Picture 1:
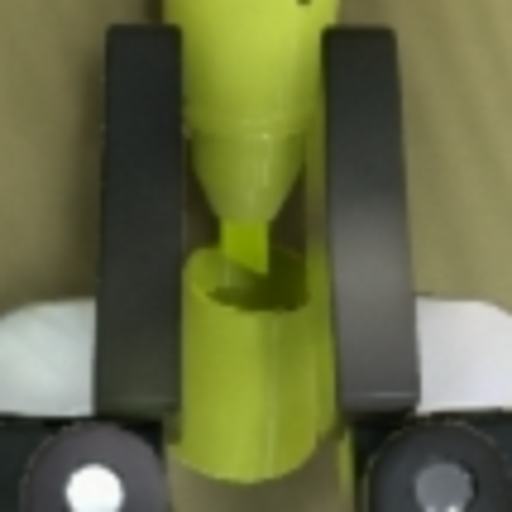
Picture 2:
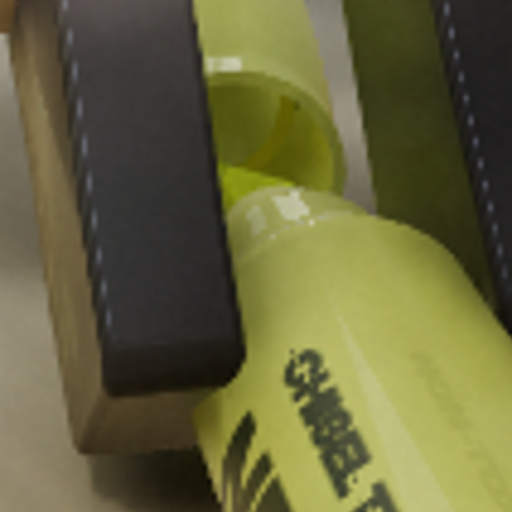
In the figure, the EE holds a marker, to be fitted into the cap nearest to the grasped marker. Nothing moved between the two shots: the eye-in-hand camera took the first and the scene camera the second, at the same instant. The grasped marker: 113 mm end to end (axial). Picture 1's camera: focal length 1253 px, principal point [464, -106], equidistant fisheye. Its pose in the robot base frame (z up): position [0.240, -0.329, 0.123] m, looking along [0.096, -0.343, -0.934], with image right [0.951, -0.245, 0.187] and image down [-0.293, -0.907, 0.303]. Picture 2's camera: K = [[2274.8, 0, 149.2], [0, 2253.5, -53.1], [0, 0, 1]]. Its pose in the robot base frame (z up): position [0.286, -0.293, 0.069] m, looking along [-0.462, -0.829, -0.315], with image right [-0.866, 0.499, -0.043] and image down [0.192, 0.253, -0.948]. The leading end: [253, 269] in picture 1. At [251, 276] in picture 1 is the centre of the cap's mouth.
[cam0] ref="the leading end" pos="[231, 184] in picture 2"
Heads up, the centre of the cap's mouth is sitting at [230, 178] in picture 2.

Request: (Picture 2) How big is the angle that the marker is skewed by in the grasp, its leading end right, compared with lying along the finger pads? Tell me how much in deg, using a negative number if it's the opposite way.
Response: 0
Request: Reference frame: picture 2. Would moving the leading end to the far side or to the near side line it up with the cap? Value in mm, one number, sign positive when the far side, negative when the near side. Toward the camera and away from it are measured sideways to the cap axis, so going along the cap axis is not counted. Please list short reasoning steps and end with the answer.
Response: Picture 2: leading end at [231, 184], cap at [230, 178]
Picture 1: leading end at [253, 269], cap at [251, 276]
Let g be the gap along the axis, d the offset away from picture 2's camera, and s the offset to the right in picture 2
s ≈ -0.1 mm
In picture 2 it looks 0.3 mm out along the axis: 0.43 g + 0.9 d = 0.3
In picture 1 it looks 0.8 mm out along the axis: 0.83 g + 0.53 d - 0.21 s = 0.8
Solving: g = 1.0 mm, d = -0.2 mm
=> 0.2
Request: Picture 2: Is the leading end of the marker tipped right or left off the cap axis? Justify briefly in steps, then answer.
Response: Leading end at [231, 184]
30 mm back along its center line: [355, 431]
If it were straight, that would be at [319, 427]
The difference has a component of 32.9 px right
At about 19.88 px/mm, that's 32.9 / 19.88 = 1.7 mm
Its back end leans asin(1.7 / 30) = 3° that way, so its leading end points left
=> Left
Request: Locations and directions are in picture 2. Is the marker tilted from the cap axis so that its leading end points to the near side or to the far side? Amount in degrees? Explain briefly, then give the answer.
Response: Leading end at [231, 184]
30 mm back along its center line: [355, 431]
If it were straight, that would be at [319, 427]
The difference has a component of 15.6 px to the far side
At about 17.12 px/mm, that's 15.6 / 17.12 = 0.9 mm
Its back end leans asin(0.9 / 30) = 2° that way, so its leading end points to the near side
=> Near side, 2°
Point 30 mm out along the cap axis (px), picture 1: [277, 24]
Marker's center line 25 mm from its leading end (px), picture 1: [258, 59]
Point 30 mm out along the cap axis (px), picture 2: [317, 419]
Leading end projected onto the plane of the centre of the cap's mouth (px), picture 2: [229, 177]
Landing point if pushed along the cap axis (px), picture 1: [252, 276]
